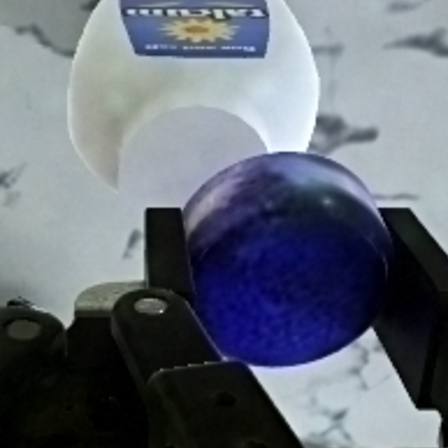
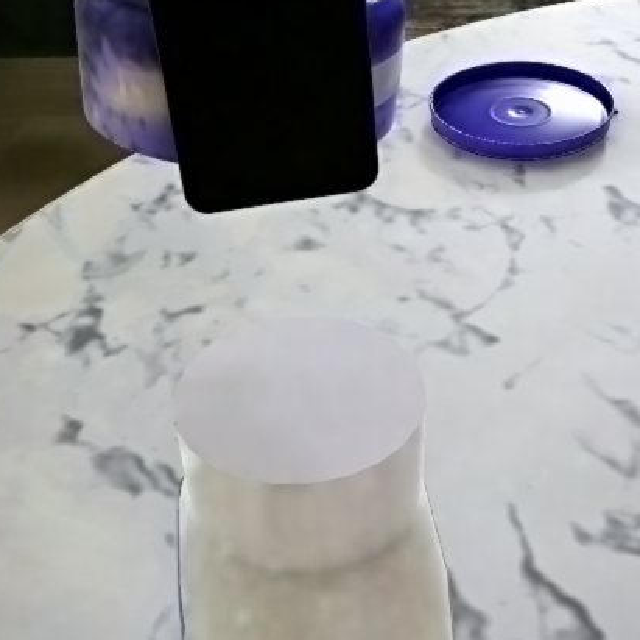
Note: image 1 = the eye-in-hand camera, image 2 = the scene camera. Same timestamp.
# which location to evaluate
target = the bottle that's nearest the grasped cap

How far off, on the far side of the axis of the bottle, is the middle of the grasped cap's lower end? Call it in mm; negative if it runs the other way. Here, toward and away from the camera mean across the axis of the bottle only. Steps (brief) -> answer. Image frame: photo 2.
Photo 2: leading end at (241, 107), bottle at (298, 391)
Photo 1: leading end at (274, 242), bottle at (194, 180)
Let g be the gap along the axis, d the offset away from photo 2's camera, and s the offset to the right in photo 2
s ≈ -3.9 mm
In photo 2 it looks 37.1 mm out along the axis: 0.75 g + 0.66 d + 0.01 s = 37.1
In photo 1 it looks 15.0 mm across the axis (right is positive): 0.99 d - 0.1 s = 15.0
Solving: g = 36.5 mm, d = 14.8 mm
Answer: 14.8
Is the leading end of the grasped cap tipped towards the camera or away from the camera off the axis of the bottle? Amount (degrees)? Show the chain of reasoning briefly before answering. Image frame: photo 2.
Leading end at (241, 107)
10 mm back along its center line: (241, 28)
If it were straight, that would be at (232, 30)
The difference has a component of 2.4 px away from the camera
At about 3.25 px/mm, that's 2.4 / 3.25 = 0.7 mm
Its rear end leans asin(0.7 / 10) = 4° that way, so its leading end points towards the camera
Answer: towards, 4 degrees
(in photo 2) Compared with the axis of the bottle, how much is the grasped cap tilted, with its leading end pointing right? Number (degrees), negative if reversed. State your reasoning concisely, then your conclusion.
Leading end at (241, 107)
10 mm back along its center line: (241, 28)
If it were straight, that would be at (232, 30)
The difference has a component of 9.0 px right
At about 8.16 px/mm, that's 9.0 / 8.16 = 1.1 mm
Its rear end leans asin(1.1 / 10) = 6° that way, so its leading end points left
Answer: -6
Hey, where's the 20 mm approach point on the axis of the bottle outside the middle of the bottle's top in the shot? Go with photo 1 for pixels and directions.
(195, 218)
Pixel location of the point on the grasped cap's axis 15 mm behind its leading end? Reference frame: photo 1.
(287, 289)
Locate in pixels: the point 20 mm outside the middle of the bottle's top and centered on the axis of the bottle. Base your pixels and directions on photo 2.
(287, 275)
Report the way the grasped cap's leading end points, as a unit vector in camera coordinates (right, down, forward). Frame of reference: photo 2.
[-0.05, 0.79, 0.62]
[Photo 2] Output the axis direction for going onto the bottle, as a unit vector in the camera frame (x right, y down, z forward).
[0.05, 0.73, 0.68]
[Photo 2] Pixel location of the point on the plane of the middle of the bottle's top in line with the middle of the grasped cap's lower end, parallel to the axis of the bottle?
(265, 331)
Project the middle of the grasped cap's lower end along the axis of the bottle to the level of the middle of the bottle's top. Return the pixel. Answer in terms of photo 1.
(259, 168)
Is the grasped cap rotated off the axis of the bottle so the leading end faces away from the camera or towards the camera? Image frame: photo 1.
towards
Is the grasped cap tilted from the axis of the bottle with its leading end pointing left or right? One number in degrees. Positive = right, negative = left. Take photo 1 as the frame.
-3
